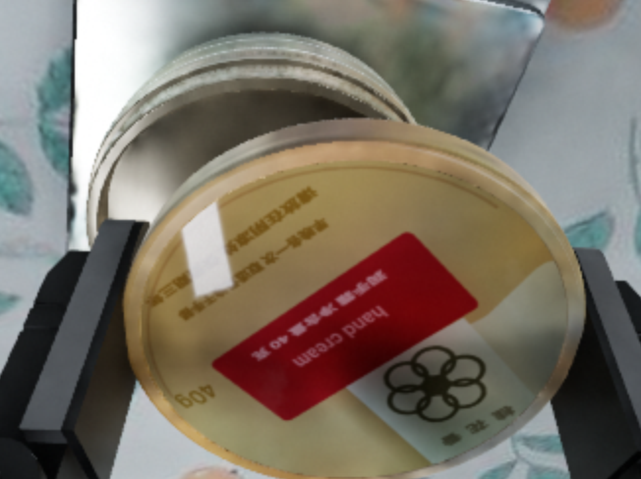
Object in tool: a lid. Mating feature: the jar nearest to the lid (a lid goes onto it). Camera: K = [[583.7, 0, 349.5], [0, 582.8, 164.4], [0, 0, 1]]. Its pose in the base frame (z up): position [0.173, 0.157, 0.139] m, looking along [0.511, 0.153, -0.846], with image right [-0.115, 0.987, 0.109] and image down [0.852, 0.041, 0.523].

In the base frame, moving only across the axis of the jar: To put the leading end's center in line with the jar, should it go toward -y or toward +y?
-y
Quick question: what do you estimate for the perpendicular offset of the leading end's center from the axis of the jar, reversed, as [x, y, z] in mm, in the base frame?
[2.4, -14.5, 0.0]
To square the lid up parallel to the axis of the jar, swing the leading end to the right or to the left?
left
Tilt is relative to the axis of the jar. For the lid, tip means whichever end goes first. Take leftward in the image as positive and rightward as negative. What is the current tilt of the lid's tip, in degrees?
-5°
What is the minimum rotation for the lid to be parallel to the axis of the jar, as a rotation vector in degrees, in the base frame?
[-5, 3, 0]
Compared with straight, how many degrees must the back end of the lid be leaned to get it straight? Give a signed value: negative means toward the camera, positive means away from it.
+4°
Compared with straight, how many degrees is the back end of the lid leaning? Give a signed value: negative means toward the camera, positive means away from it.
-4°
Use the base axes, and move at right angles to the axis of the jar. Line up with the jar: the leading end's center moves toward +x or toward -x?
+x
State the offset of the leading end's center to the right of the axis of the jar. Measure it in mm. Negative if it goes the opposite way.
14.7
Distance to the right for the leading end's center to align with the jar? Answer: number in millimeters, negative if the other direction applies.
-14.7
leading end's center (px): (354, 315)
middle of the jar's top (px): (269, 239)
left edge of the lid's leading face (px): (137, 323)
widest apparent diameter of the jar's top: 357 px
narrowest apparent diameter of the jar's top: 279 px
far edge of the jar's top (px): (283, 357)
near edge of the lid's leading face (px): (350, 117)
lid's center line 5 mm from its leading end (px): (355, 336)
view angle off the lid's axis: 43°
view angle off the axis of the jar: 39°
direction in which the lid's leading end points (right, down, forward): [-0.03, -0.47, 0.88]
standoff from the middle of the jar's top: 23.4 mm
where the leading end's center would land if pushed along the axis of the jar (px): (341, 231)
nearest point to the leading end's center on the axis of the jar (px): (268, 325)
